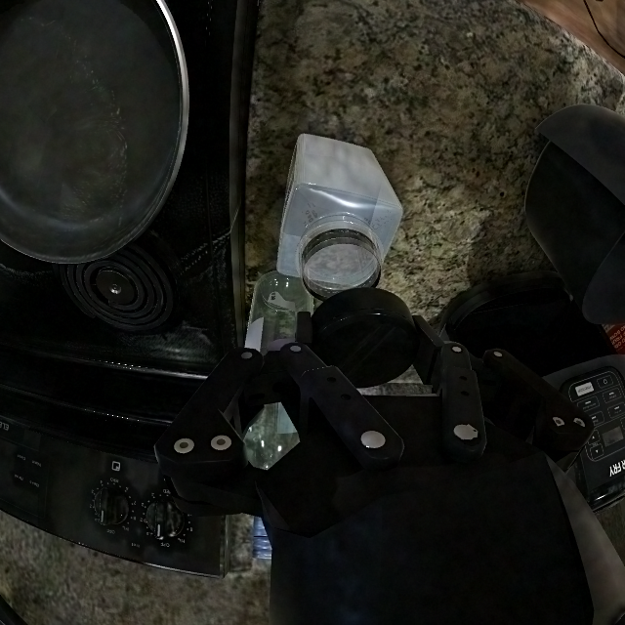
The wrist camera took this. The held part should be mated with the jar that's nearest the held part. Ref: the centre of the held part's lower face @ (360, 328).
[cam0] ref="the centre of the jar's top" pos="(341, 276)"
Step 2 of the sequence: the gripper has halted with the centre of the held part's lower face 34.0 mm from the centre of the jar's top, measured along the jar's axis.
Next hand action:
Swing the held part's back end 6° further from the camera, pivoting on its leading end. Move the held part 6.2 mm to the left and 8.4 mm nearer to the camera. Then guide it straight on.
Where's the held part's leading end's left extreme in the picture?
(309, 336)
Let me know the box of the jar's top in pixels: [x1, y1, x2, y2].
[300, 241, 383, 305]
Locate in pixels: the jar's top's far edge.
(346, 305)
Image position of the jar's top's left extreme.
(300, 282)
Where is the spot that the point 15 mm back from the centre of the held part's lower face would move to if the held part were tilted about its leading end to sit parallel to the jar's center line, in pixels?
(364, 351)
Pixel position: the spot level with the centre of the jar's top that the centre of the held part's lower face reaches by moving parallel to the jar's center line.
(353, 285)
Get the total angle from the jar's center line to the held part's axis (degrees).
6°
